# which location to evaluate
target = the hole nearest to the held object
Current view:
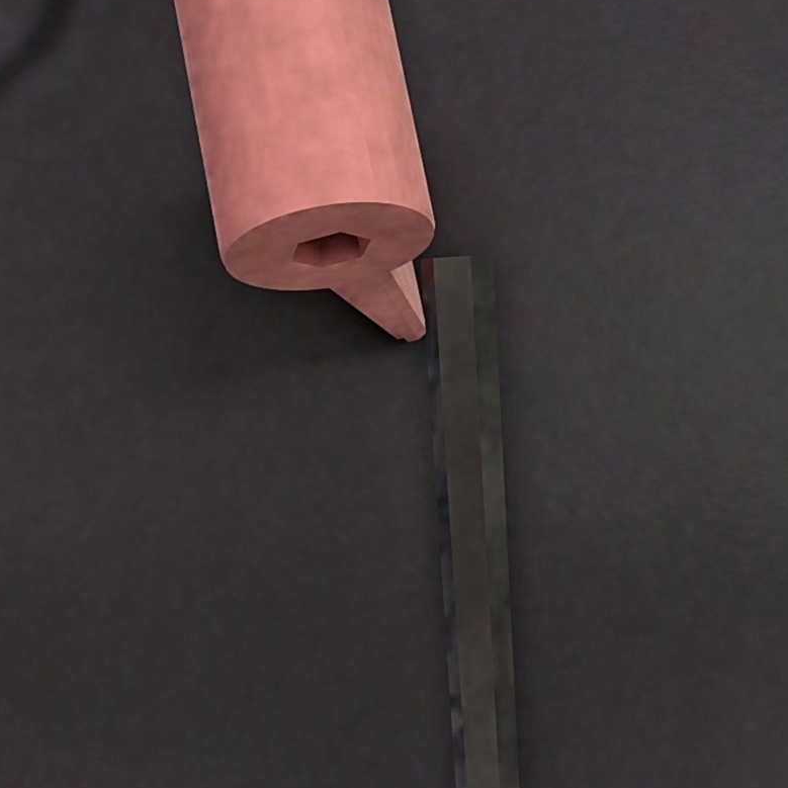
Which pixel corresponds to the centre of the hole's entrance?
[330, 250]
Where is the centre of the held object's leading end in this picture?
[456, 256]
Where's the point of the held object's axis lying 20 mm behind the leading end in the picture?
[470, 511]
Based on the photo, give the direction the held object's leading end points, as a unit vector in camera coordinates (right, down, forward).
[-0.06, -0.97, -0.23]
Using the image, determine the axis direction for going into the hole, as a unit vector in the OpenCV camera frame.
[-0.20, -0.97, 0.11]
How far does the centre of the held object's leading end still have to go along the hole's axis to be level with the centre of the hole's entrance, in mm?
3 mm
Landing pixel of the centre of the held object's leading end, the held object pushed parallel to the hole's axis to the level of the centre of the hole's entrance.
[448, 216]
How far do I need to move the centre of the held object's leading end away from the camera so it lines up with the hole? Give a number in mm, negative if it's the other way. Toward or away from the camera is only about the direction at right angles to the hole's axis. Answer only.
2
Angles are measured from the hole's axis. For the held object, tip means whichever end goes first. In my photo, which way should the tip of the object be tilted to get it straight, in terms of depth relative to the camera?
Away from the camera
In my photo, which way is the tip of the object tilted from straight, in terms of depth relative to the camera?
Toward the camera
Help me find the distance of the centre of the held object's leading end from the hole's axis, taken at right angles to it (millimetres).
10 mm
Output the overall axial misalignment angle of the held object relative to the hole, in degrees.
21°
